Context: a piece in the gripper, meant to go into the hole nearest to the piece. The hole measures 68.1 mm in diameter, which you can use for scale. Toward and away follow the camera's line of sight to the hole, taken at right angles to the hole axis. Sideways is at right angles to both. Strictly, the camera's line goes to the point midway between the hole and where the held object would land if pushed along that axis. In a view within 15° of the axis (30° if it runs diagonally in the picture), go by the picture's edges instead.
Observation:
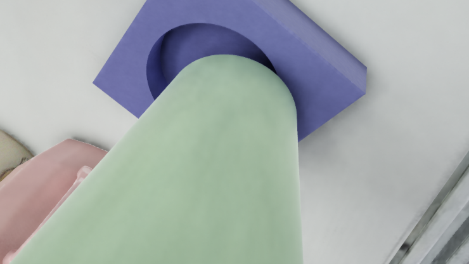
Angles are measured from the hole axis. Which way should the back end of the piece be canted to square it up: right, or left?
It should be canted left.
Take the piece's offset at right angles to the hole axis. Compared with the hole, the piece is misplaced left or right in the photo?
Right
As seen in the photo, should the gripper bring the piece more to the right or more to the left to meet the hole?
It should bring it more to the left.
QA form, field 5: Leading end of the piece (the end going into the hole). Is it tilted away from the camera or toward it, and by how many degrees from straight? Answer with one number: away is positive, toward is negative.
2°
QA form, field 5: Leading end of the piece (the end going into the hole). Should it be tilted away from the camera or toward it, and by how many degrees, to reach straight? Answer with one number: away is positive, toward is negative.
-2°
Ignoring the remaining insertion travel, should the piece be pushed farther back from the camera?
No.
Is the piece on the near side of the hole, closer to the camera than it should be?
No
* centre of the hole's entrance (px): (210, 88)
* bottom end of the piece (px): (232, 108)
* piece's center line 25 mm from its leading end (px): (219, 142)
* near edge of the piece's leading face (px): (259, 60)
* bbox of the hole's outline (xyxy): [146, 22, 281, 142]
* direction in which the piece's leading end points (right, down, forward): [0.25, -0.53, 0.81]
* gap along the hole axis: 0.0031 m
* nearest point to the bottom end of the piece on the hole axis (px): (208, 91)
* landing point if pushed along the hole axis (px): (234, 105)
